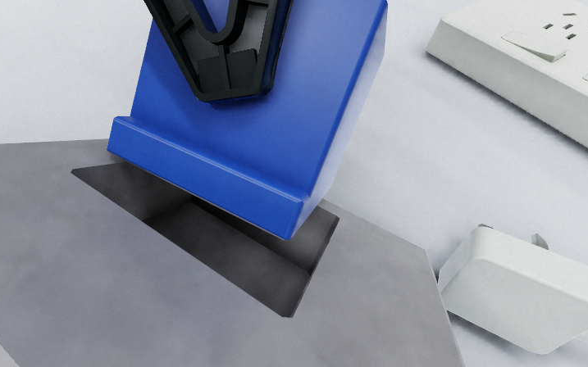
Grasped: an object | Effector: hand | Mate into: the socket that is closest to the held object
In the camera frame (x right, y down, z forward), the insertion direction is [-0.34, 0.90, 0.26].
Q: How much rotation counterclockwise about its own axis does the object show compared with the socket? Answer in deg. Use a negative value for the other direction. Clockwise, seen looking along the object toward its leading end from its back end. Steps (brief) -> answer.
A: Across its leading end, its midline runs from (171, 145) to (315, 209)
Matched to the socket, that would run from (171, 144) to (315, 209)
So it's rolled about 1° counterclockwise
Answer: 1
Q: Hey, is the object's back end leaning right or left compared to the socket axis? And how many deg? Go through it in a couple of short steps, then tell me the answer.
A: Leading end at (236, 174)
20 mm back along its center line: (259, 104)
If it were straight, that would be at (263, 106)
The difference has a component of 4.2 px left
At about 3.81 px/mm, that's 4.2 / 3.81 = 1.1 mm
Its back end leans asin(1.1 / 20) = 3° that way, so its leading end points right
Answer: 3 deg left
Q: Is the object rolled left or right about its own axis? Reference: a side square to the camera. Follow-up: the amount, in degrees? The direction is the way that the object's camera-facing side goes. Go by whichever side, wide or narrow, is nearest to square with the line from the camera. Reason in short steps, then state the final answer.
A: Across its leading end, its midline runs from (171, 145) to (315, 209)
Square to the camera, that would run from (158, 148) to (315, 200)
So it's rolled about 20° left
Answer: 20 deg left
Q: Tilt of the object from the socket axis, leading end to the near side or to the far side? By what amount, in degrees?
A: 1 deg to the near side
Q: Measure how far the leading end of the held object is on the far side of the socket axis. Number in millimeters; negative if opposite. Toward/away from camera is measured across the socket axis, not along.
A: 12.1
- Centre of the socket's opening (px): (231, 198)
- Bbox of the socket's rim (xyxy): [66, 150, 340, 322]
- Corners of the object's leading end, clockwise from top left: (102, 151), (212, 141), (330, 189), (287, 245)
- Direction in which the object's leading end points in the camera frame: [-0.29, 0.93, 0.24]
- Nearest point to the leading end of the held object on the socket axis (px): (235, 189)
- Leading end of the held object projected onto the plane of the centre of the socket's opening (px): (233, 181)
